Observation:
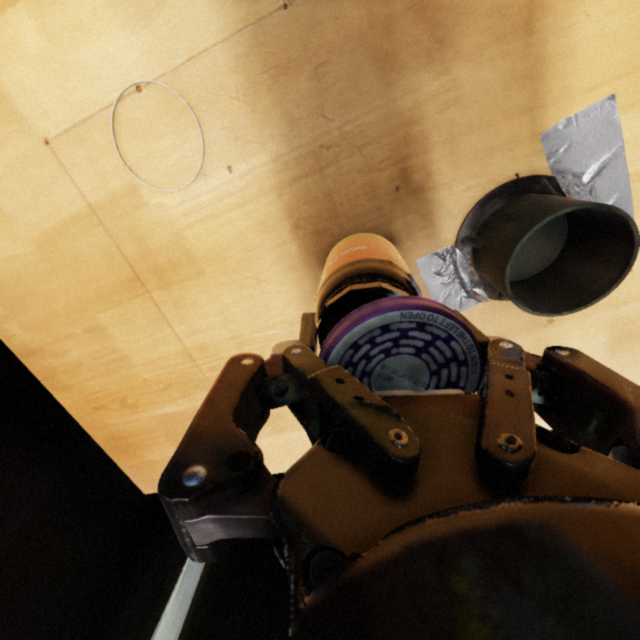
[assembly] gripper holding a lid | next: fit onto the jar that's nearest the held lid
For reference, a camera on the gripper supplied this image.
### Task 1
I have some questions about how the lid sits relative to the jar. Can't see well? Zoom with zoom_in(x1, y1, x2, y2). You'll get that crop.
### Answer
zoom_in(270, 250, 520, 500)
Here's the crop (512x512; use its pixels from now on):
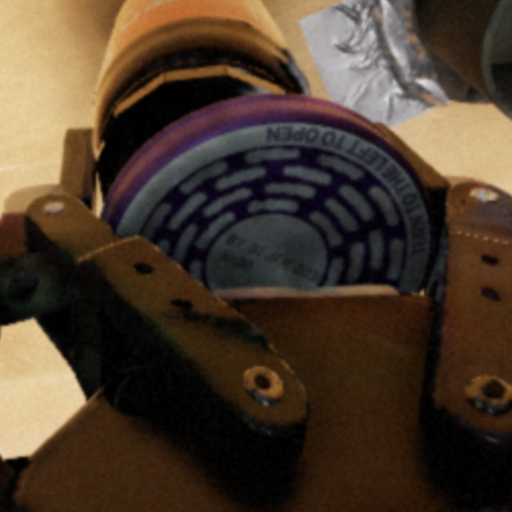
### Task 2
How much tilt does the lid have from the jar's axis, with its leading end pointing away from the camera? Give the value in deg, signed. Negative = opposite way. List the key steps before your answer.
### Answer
If it were straight, the lid would be seen about 37° from end-on
It's seen about 37° from end-on
Its back end leans 37 - 37 = 0°
Answer: 0
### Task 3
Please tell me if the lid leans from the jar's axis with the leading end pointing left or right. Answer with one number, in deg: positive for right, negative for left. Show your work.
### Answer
Leading end at (256, 243)
10 mm back along its center line: (269, 273)
If it were straight, that would be at (263, 274)
The difference has a component of 6.2 px right
At about 5.3 px/mm, that's 6.2 / 5.3 = 1.2 mm
Its back end leans asin(1.2 / 10) = 7° that way, so its leading end points left
Answer: -7
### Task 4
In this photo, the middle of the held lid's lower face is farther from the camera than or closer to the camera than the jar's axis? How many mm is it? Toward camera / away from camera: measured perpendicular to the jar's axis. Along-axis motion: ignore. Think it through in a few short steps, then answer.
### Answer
Leading end at (256, 243), jar at (206, 178)
Gap along the axis ≈ 38.8 mm
Pushed straight on, it lands at (237, 157)
Its miss has a component of 16.3 px closer to the camera
Scale that way ≈ 3.25 px/mm
Offset = 16.3 / 3.25 = 5.0 mm
Answer: closer, 5.0 mm
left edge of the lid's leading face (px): (99, 274)
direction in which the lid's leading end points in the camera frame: [-0.01, -0.41, 0.91]
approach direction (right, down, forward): [0.10, -0.45, 0.89]
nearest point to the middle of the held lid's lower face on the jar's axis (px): (216, 268)
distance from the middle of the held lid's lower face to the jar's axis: 10.3 mm
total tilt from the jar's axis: 7°
